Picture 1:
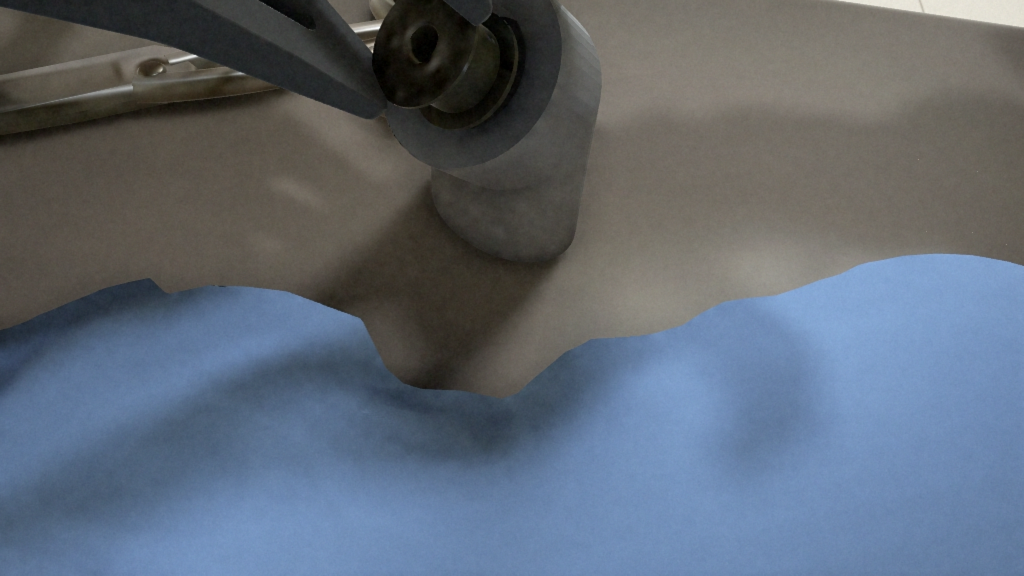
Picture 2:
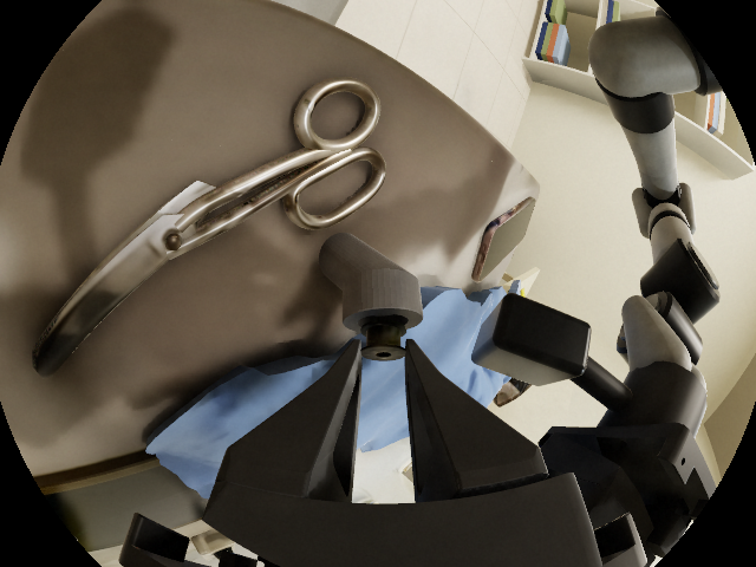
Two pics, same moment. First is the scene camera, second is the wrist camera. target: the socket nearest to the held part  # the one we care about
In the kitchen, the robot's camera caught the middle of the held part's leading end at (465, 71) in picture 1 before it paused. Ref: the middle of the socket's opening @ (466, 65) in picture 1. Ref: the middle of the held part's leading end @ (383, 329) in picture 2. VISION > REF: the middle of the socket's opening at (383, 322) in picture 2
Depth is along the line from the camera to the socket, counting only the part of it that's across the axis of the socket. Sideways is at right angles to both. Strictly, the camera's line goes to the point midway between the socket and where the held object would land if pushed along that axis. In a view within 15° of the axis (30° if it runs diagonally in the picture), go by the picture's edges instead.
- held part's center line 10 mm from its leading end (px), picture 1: (427, 46)
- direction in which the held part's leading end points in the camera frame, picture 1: [0.54, 0.16, 0.82]
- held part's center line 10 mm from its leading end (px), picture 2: (383, 350)
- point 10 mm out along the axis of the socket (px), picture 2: (384, 344)
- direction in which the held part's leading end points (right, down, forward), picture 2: [0.01, -0.84, 0.55]
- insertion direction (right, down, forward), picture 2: [-0.04, -0.90, 0.44]
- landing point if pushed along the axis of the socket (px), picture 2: (383, 324)
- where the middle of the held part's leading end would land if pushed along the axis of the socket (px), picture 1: (473, 76)

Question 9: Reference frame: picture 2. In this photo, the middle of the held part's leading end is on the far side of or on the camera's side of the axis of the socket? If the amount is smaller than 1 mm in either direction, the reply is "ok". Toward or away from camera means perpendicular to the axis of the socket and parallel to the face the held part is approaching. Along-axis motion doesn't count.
far side

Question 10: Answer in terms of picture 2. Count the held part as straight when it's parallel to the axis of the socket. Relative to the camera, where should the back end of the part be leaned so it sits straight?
Away from the camera

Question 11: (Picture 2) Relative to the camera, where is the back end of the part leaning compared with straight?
Toward the camera

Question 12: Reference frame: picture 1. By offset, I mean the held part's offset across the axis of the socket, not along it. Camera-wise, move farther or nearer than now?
Farther
